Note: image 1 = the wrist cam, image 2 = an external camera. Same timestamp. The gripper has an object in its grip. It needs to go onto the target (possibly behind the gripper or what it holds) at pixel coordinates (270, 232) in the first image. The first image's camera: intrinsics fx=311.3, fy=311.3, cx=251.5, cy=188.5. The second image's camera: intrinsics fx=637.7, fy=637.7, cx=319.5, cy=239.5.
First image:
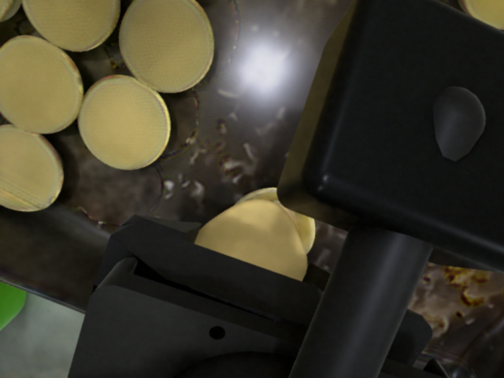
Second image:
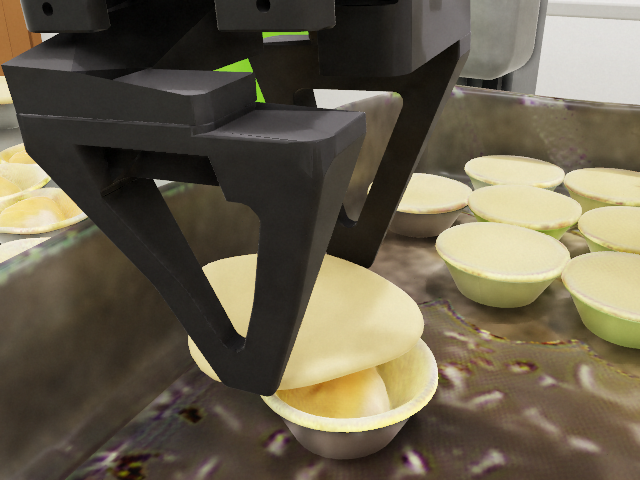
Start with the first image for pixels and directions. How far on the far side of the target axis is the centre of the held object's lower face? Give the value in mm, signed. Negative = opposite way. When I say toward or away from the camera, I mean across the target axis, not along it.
11.3

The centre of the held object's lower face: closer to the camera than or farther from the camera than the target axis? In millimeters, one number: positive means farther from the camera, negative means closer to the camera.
11.3

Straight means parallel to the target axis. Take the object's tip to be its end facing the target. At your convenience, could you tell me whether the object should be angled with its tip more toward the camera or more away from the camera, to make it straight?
Away

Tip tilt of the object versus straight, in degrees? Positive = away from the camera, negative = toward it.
-3.4°

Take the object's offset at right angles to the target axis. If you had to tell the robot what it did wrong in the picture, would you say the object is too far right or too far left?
I'd say it's too far left.

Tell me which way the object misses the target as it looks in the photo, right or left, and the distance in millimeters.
Left, 11.3 millimeters

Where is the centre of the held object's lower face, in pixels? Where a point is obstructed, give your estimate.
(252, 253)

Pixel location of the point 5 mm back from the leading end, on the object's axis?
(251, 258)

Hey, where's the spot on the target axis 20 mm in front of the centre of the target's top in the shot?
(271, 246)

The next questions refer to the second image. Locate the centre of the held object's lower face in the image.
(304, 323)

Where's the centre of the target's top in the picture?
(342, 358)

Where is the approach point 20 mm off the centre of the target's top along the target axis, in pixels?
(344, 297)

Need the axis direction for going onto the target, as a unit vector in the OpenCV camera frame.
[0.00, 0.91, 0.42]

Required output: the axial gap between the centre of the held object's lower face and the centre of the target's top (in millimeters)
4.7 mm

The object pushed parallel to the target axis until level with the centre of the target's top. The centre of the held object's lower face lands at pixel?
(304, 336)

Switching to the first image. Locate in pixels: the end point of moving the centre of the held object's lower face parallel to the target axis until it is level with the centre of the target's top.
(252, 250)
